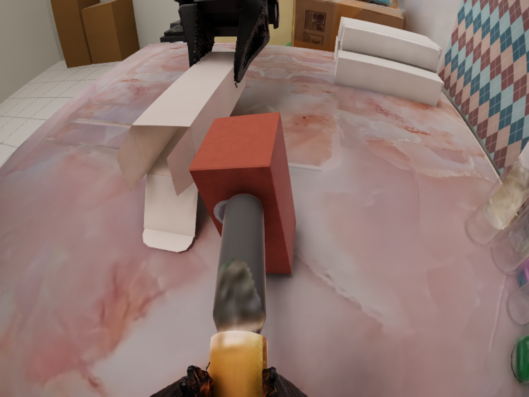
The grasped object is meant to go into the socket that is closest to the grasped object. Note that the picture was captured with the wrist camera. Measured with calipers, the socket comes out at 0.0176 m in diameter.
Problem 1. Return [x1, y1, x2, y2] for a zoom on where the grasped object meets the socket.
[130, 110, 380, 360]
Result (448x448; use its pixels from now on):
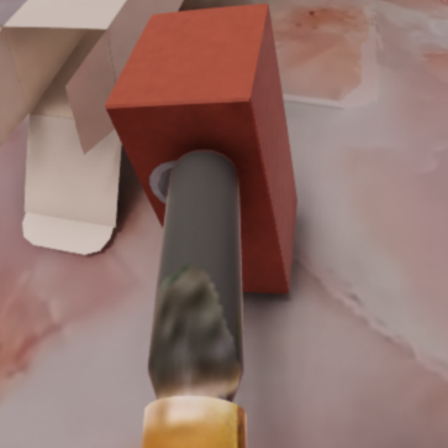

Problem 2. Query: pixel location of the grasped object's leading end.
[204, 175]

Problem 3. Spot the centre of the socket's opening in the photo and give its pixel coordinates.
[190, 189]

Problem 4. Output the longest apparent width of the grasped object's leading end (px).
67 px

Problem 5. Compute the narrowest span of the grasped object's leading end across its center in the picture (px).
51 px

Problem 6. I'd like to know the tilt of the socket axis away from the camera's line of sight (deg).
53 degrees

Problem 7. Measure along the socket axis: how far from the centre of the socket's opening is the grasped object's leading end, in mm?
2.5 mm

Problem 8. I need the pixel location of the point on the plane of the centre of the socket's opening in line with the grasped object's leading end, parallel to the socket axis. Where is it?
[206, 167]

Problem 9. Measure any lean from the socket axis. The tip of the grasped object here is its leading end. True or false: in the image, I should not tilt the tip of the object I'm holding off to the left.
True

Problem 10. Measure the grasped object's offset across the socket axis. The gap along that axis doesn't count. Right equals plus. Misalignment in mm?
2.5 mm

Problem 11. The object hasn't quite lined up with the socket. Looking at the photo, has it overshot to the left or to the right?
It has overshot to the right.

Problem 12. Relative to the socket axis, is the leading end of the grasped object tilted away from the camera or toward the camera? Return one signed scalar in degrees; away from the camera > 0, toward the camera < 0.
10

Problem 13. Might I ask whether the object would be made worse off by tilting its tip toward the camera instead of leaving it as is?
No

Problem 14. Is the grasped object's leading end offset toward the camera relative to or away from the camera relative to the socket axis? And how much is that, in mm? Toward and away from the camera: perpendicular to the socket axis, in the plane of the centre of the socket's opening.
toward, 10.0 mm

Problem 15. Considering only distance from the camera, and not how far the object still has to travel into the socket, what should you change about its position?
Move it farther from the camera
